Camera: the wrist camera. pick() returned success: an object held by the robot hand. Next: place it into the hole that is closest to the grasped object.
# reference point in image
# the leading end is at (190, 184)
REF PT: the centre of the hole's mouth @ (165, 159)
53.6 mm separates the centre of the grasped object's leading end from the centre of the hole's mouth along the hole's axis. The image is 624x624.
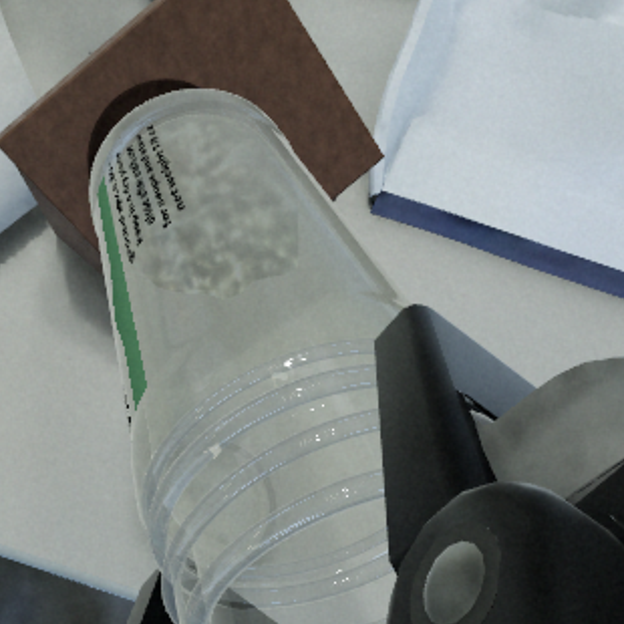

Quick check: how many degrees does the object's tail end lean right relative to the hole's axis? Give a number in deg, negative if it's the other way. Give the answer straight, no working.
-1

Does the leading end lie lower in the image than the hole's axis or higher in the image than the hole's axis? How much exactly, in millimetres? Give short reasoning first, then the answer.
Leading end at (190, 184), hole at (165, 159)
Gap along the axis ≈ 53.6 mm
Pushed straight in, it lands at (152, 144)
Its miss has a component of 16.1 px up in the image
Scale that way ≈ 3.14 px/mm
Offset = 16.1 / 3.14 = 5.1 mm
Final answer: higher, 5.1 mm

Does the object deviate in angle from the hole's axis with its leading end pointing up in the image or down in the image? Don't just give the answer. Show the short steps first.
Leading end at (190, 184)
50 mm back along its center line: (248, 317)
If it were straight, that would be at (258, 256)
The difference has a component of 63.9 px down in the image
At about 5.38 px/mm, that's 63.9 / 5.38 = 11.9 mm
Its tail end leans asin(11.9 / 50) = 14° that way, so its leading end points up in the image
Final answer: up
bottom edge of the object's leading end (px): (186, 266)
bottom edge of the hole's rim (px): (167, 233)
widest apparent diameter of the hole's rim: 156 px
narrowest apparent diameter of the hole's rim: 150 px
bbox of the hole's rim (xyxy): [87, 79, 239, 233]
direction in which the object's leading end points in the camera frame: [-0.21, -0.57, 0.80]
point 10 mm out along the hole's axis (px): (172, 166)
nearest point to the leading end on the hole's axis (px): (207, 204)
